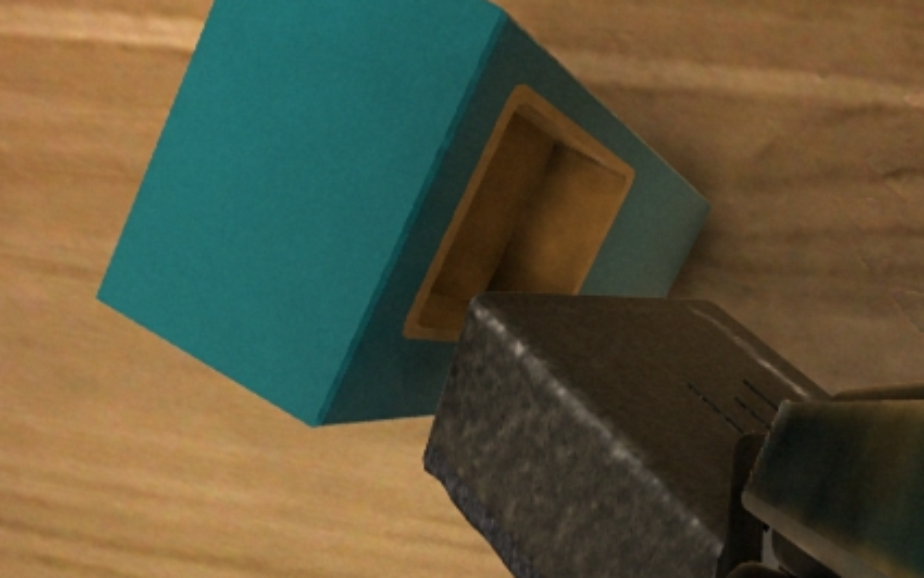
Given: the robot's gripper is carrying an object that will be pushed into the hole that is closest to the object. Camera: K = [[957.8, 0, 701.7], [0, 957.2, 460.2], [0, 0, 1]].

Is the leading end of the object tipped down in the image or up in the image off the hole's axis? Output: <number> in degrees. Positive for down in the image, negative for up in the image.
-10
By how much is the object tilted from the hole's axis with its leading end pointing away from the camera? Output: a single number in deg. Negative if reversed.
25
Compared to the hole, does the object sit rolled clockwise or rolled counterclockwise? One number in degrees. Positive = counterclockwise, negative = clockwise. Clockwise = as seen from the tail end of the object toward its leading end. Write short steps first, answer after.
Across its leading end, its midline runs from (544,444) to (601,291)
Matched to the hole, that would run from (523,443) to (621,295)
So it's rolled about 18° counterclockwise
Answer: 18
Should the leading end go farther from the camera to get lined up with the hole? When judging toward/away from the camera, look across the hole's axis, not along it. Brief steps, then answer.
Leading end at (571,371), hole at (536,242)
Gap along the axis ≈ 16.3 mm
Pushed straight in, it lands at (488,324)
Its miss has a component of 4.4 px closer to the camera
Scale that way ≈ 2.33 px/mm
Offset = 4.4 / 2.33 = 1.9 mm
Answer: Yes
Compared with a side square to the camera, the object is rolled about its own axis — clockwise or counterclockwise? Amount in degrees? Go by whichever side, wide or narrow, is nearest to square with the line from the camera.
34° counterclockwise
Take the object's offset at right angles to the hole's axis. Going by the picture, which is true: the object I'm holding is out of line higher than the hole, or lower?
lower
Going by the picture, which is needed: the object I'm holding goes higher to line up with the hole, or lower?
higher
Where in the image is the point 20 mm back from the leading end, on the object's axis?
(645,442)
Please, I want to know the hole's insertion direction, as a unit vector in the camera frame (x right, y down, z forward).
[-0.86, -0.49, 0.12]
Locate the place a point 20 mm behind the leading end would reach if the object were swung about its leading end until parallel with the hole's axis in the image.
(677,430)
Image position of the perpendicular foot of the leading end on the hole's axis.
(620,287)
